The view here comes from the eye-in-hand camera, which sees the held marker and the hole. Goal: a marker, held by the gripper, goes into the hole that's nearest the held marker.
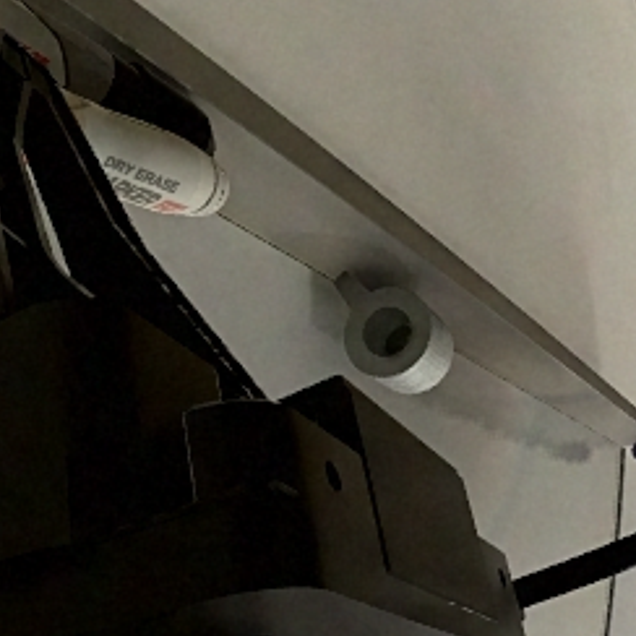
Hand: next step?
Tilt the marker's back end 10 deg toward the top of the picture, pivoting on its leading end. Then push it straight in.
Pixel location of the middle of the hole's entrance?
(387, 331)
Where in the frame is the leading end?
(204, 188)
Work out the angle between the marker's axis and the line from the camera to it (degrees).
27 deg
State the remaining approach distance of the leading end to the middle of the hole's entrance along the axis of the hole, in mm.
Can't tell exactly at this size: about 147 to 185 mm. A closer look would help.
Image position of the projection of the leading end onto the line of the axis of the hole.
(204, 188)
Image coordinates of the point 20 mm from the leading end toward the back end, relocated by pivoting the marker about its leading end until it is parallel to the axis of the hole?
(164, 156)
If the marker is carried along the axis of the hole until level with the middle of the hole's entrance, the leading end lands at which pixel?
(387, 331)
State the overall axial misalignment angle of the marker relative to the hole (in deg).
10 deg
